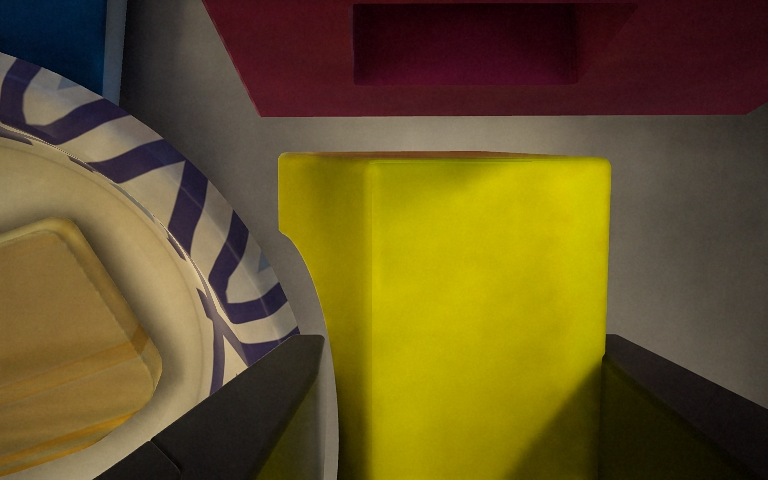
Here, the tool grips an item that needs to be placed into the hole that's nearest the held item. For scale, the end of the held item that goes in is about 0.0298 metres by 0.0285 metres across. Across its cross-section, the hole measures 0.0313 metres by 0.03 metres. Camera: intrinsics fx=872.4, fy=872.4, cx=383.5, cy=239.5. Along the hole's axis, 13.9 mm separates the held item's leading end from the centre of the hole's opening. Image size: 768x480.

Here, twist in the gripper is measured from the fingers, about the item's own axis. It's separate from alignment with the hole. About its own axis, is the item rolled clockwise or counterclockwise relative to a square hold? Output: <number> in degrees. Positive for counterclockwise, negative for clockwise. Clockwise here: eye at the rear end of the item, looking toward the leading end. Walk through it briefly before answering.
Across its leading end, its midline runs from [314, 154] to [541, 153]
Square in the fingers, that would run from [306, 153] to [562, 155]
So it's rolled about 24° clockwise
Final answer: -24
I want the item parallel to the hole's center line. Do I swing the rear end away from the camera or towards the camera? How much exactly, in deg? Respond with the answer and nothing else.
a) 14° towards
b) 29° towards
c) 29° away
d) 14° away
a
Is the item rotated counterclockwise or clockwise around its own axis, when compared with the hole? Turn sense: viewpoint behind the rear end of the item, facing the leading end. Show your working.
Across its leading end, its midline runs from [314, 154] to [541, 153]
Matched to the hole, that would run from [306, 153] to [562, 155]
So it's rolled about 24° clockwise
Final answer: clockwise
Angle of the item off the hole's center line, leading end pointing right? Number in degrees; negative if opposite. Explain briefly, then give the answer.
Leading end at [434, 154]
30 mm back along its center line: [431, 404]
If it were straight, that would be at [439, 417]
The difference has a component of 9.9 px left
At about 8.61 px/mm, that's 9.9 / 8.61 = 1.1 mm
Its rear end leans asin(1.1 / 30) = 2° that way, so its leading end points right
Final answer: 2
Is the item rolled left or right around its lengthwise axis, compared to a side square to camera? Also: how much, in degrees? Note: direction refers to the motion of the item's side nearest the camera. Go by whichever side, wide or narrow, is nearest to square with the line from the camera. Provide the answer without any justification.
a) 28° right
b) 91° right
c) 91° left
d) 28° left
a
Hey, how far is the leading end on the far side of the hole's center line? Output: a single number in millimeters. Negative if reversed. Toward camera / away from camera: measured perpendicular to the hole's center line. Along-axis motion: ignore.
-4.9
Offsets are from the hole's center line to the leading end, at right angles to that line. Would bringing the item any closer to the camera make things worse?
Yes
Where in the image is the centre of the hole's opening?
[477, 49]
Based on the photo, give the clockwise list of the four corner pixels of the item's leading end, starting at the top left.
[274, 151], [480, 150], [617, 157], [367, 159]
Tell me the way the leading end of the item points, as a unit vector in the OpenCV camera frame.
[0.01, -0.99, -0.13]
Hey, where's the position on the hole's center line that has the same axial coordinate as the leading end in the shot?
[480, 161]
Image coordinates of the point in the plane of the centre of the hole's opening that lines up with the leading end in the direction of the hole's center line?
[433, 37]
